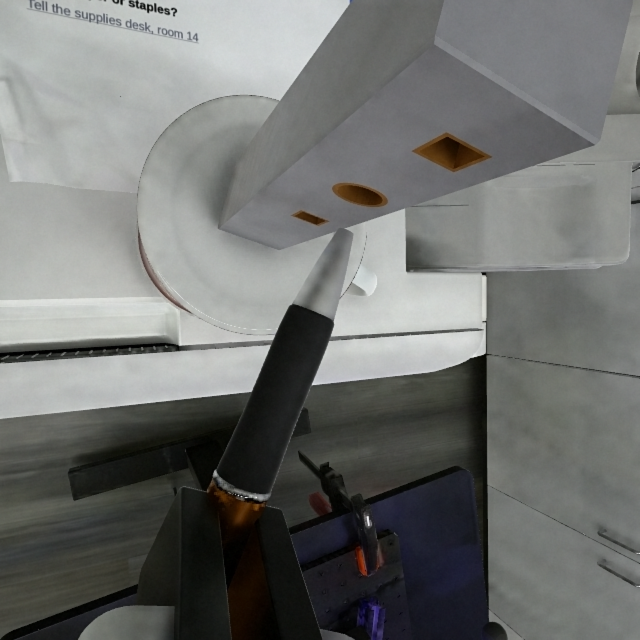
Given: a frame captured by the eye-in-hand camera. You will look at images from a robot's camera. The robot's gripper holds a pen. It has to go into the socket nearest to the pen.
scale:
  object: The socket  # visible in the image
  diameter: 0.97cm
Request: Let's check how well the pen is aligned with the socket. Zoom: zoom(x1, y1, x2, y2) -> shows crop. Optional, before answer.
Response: zoom(230, 110, 480, 360)
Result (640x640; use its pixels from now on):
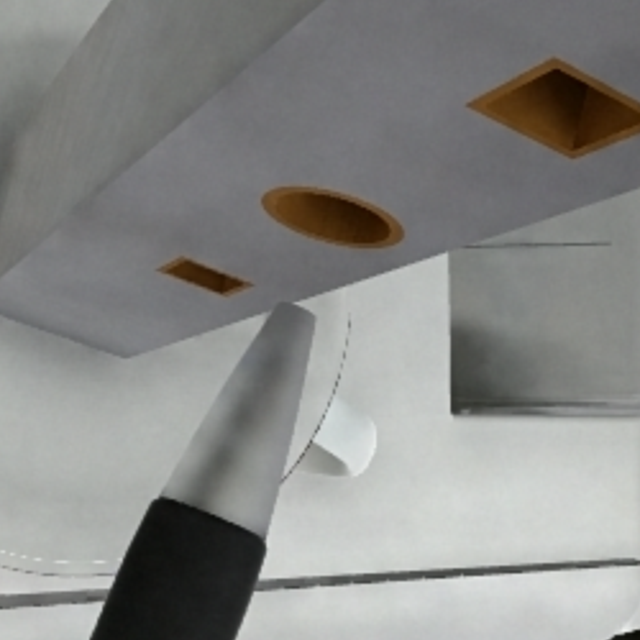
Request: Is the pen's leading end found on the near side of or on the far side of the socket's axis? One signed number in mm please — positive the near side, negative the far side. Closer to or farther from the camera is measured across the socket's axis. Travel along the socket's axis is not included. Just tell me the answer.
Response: 0
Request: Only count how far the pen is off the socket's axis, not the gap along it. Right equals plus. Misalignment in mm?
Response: -1 mm
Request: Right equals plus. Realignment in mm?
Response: 1 mm
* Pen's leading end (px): (297, 311)
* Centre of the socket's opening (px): (332, 219)
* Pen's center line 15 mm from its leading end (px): (226, 482)
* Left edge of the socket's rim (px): (274, 203)
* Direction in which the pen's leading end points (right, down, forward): [0.38, -0.92, 0.06]
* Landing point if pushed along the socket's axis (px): (322, 217)
